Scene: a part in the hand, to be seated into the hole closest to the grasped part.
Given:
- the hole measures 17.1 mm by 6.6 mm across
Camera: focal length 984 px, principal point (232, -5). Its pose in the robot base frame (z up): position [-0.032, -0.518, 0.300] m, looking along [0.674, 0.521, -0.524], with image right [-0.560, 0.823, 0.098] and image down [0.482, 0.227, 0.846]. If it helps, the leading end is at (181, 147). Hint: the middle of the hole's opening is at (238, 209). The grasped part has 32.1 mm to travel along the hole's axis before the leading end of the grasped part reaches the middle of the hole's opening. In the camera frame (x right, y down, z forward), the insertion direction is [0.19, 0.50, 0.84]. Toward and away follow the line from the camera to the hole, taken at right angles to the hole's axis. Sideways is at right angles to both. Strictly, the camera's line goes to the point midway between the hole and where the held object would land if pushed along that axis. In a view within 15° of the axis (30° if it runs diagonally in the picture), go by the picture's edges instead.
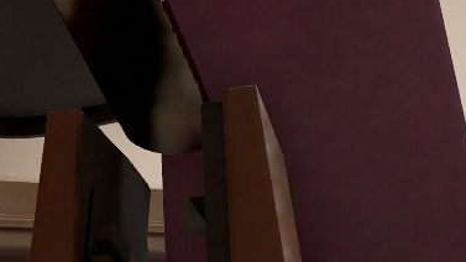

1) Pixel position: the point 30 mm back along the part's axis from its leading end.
(124, 28)
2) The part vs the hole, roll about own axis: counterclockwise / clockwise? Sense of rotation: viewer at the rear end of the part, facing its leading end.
clockwise
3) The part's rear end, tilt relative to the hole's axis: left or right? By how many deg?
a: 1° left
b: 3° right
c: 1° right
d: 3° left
b
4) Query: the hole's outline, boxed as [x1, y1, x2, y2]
[188, 183, 291, 234]
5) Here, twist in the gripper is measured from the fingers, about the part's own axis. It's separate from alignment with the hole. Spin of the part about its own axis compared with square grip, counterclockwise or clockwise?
clockwise
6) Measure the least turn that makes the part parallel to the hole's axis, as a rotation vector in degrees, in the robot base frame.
[-4, 4, 1]
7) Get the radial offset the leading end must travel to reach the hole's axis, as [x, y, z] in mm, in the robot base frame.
[-1.7, 1.7, -1.3]
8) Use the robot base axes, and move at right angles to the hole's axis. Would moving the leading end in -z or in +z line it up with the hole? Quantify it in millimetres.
-z, 1 mm
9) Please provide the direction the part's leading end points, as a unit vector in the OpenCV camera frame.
[0.18, 0.59, 0.79]
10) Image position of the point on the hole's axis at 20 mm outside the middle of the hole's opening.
(215, 167)
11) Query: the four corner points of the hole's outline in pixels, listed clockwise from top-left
(188, 197), (286, 183), (291, 221), (190, 234)
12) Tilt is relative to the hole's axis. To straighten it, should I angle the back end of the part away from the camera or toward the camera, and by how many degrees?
Toward the camera, 5 degrees
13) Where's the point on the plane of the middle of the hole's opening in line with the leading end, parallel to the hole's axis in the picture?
(225, 218)
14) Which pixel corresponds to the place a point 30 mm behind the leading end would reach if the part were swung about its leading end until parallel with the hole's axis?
(121, 51)
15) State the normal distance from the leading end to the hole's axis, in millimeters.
3 mm
